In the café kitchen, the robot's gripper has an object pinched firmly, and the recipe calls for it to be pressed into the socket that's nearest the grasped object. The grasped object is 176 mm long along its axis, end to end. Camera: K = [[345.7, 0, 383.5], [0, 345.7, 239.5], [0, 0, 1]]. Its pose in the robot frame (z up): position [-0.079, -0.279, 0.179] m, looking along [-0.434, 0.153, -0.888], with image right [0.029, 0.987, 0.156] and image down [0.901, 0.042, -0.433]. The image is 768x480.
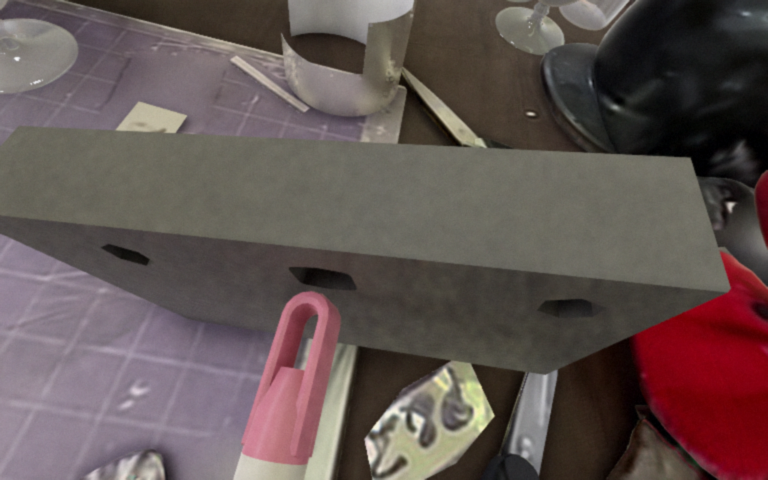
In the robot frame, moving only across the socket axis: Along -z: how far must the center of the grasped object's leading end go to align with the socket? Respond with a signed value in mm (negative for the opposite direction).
-2.8
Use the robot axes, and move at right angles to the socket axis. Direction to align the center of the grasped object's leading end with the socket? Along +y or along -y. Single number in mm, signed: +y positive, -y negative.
0.4
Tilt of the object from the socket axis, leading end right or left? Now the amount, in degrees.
0°
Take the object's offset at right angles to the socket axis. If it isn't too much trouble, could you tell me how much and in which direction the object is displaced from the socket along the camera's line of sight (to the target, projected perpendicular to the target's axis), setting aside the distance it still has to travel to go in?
2.8 mm away from the camera
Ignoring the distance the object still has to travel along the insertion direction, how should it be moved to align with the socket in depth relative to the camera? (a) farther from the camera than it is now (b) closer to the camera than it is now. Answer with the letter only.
b
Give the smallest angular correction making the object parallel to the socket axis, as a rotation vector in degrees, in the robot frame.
[0, 0, 0]
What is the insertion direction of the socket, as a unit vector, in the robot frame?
[-0.98, 0.20, 0.00]
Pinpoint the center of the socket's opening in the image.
[323, 279]
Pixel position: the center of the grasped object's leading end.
[318, 295]
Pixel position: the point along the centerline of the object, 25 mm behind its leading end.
[287, 411]
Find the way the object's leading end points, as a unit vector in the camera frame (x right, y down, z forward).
[0.17, -0.88, 0.45]
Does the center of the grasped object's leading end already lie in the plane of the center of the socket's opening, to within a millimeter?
no
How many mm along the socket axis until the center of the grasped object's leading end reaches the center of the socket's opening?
3.2 mm
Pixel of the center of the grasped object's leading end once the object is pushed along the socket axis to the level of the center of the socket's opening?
[321, 282]
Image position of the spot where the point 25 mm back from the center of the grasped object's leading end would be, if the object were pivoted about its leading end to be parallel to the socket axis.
[287, 411]
